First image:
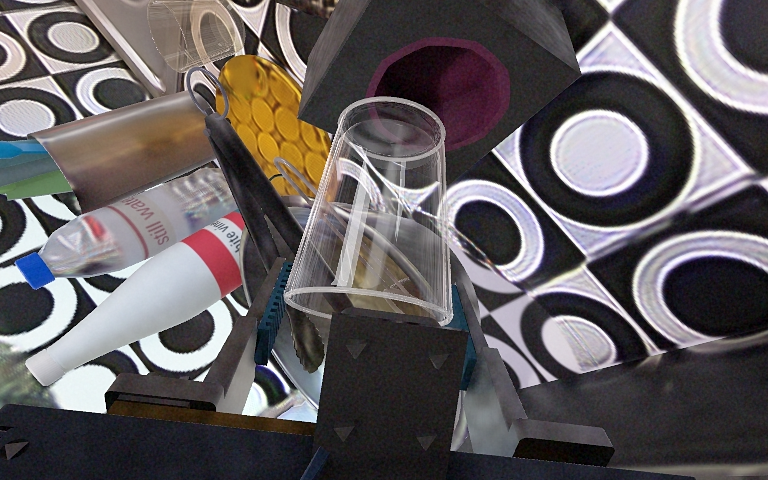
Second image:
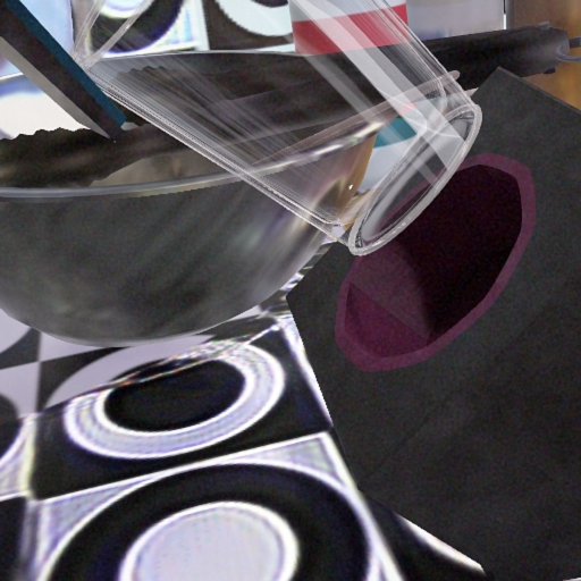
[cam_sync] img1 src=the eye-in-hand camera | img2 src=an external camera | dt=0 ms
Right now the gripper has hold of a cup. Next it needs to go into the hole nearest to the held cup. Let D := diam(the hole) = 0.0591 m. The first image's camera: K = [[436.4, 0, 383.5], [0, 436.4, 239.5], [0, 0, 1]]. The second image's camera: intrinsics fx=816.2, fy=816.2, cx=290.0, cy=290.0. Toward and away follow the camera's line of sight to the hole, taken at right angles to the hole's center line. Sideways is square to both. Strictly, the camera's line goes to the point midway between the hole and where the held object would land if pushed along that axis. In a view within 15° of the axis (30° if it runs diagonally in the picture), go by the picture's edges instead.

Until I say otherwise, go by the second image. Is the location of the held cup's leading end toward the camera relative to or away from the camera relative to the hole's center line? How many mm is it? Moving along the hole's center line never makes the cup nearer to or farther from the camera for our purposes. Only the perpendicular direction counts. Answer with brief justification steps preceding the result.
The second image: leading end at (414, 181), hole at (426, 258)
The first image: leading end at (391, 130), hole at (437, 102)
Let g be the gap along the axis, d the offset away from the second image's camera, and s the offset downward in the second image
s ≈ -13.2 mm
In the second image it looks 16.0 mm out along the axis: 0.85 g + 0.52 d + 0.02 s = 16.0
In the first image it looks -22.7 mm across the axis (right is positive): -0.58 d + 0.81 s = -22.7
Solving: g = 6.5 mm, d = 20.7 mm
So: Away, 20.7 mm

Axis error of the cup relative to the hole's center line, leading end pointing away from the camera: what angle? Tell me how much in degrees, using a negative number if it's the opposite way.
-13
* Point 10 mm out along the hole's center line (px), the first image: (438, 117)
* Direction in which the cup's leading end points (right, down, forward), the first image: [0.12, -0.93, 0.34]
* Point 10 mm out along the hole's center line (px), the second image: (400, 236)
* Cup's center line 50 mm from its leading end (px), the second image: (272, 61)
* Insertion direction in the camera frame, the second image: [0.73, 0.53, 0.43]
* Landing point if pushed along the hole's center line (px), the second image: (430, 195)
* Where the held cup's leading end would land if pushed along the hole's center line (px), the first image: (391, 121)

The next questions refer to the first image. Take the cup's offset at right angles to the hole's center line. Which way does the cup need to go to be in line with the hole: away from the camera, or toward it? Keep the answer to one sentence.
It needs to go toward the camera.

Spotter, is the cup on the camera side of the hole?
No
